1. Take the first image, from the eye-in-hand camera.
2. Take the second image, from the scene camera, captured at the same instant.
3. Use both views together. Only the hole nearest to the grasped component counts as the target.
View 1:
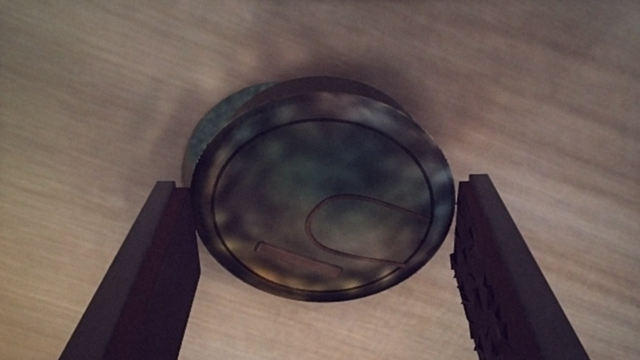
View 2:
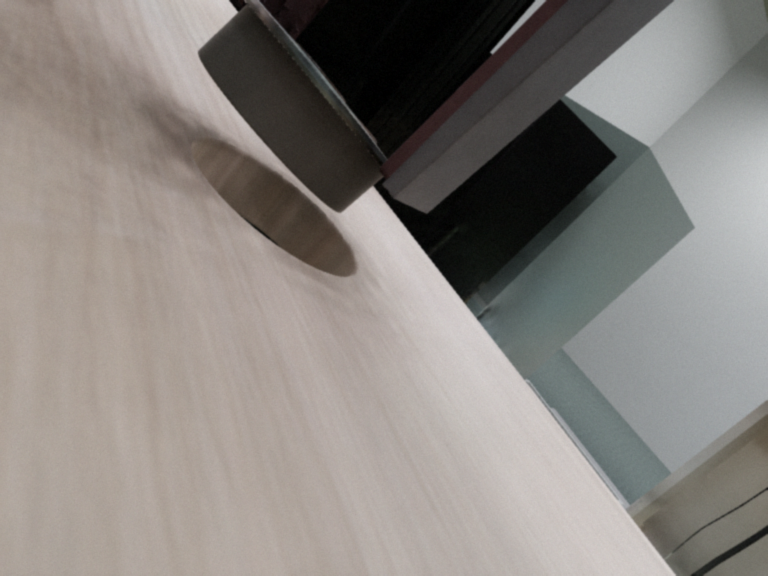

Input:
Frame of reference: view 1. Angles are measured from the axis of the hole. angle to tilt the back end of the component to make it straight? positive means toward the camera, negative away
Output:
+9°
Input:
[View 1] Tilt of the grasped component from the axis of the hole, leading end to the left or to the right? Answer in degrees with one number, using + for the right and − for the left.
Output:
5
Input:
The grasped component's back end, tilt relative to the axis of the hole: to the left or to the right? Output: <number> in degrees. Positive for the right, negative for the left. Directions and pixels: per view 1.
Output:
-5
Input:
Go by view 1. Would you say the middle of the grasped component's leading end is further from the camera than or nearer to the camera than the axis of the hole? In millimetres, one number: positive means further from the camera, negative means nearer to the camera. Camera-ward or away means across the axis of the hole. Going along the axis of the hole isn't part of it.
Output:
-7
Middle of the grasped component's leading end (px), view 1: [321, 168]
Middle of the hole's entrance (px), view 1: [285, 178]
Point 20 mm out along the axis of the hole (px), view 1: [288, 224]
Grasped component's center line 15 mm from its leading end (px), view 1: [321, 216]
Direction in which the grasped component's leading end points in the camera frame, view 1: [0.01, -0.59, 0.81]
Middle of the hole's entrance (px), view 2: [281, 205]
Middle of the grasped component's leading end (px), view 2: [274, 136]
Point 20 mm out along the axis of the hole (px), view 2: [338, 137]
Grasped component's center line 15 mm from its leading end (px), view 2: [328, 88]
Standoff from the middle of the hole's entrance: 12 mm
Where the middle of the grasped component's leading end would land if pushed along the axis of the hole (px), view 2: [242, 177]
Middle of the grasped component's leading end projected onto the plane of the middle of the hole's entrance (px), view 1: [317, 145]
